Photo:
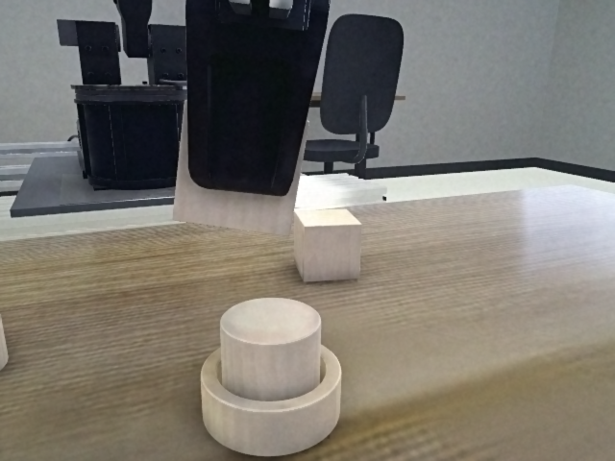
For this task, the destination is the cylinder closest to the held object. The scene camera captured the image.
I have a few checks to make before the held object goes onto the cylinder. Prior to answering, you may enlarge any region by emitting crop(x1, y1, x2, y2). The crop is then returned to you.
crop(10, 50, 340, 380)
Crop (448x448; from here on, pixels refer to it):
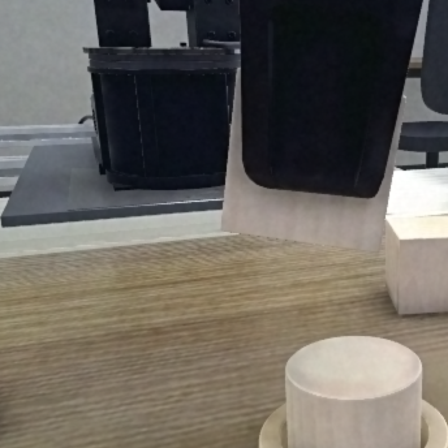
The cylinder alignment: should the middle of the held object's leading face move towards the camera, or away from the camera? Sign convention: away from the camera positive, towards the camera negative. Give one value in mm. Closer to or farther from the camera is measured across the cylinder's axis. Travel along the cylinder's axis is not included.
-4
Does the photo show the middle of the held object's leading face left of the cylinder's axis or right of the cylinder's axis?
Left
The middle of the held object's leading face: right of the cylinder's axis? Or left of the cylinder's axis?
Left
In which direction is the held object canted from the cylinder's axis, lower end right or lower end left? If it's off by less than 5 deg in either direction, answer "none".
Left
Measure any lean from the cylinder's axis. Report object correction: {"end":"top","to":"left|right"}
{"end":"top","to":"left"}
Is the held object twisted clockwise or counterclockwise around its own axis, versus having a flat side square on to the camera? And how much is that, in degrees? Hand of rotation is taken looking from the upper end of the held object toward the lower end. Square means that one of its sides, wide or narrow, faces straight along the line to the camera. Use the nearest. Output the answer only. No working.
Clockwise, 1 deg
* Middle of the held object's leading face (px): (305, 221)
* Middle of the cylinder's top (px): (354, 363)
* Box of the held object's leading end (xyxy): [219, 194, 379, 254]
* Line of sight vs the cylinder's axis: 63 deg
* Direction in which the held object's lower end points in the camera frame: [-0.17, 0.94, 0.28]
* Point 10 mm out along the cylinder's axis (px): (353, 319)
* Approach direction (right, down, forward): [-0.02, 0.96, 0.29]
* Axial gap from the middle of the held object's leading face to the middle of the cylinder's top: 30 mm
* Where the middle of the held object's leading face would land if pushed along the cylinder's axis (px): (308, 355)
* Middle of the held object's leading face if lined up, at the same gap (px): (353, 226)
